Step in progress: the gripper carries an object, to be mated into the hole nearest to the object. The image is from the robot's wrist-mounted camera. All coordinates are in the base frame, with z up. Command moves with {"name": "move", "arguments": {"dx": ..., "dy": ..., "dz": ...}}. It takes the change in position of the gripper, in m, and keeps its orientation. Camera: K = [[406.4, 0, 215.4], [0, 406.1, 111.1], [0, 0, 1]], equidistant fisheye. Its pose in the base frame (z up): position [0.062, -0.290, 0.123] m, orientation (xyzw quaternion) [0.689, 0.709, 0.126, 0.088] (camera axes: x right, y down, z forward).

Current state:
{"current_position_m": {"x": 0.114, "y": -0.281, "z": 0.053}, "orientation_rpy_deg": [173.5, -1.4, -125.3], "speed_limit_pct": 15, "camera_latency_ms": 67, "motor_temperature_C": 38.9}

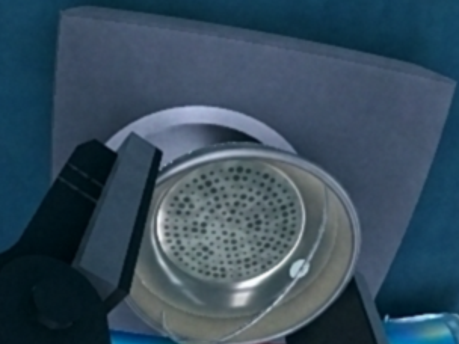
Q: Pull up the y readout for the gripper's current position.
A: -0.281

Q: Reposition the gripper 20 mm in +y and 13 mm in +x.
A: {"name": "move", "arguments": {"dx": 0.013, "dy": 0.020, "dz": 0.000}}

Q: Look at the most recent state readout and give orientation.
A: [173.5, -1.4, -125.3]

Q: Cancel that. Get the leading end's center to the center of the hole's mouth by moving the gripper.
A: {"name": "move", "arguments": {"dx": 0.010, "dy": -0.007, "dz": -0.018}}
